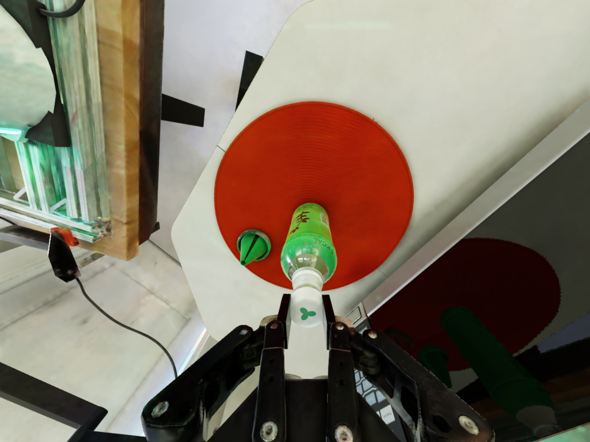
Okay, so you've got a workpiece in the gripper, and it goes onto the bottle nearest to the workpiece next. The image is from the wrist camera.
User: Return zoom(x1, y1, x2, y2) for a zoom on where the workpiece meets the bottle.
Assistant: zoom(260, 260, 360, 360)
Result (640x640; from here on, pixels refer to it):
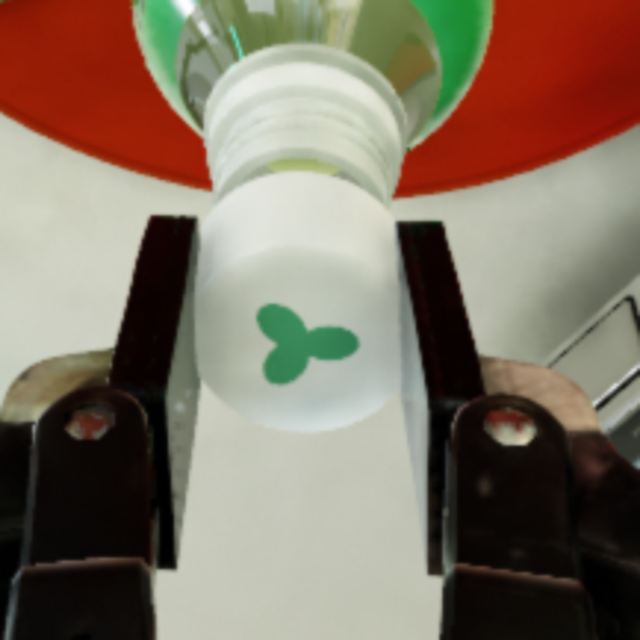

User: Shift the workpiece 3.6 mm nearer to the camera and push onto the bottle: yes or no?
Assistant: No. Swing the workpiece's tail end 6 degrees further from the camera, pivoting on its leading end. Then make that move, and push it straight on.

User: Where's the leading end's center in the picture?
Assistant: (300, 259)

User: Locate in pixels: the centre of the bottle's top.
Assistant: (301, 217)

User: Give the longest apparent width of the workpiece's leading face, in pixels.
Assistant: 212 px

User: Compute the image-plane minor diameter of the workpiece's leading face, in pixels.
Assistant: 179 px

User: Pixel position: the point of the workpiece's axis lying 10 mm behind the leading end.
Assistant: (301, 309)

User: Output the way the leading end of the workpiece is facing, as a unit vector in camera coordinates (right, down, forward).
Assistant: [0.06, -0.27, 0.96]

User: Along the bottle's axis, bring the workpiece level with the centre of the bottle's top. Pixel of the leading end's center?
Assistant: (301, 236)

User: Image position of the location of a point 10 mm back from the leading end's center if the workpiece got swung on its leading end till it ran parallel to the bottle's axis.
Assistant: (298, 315)
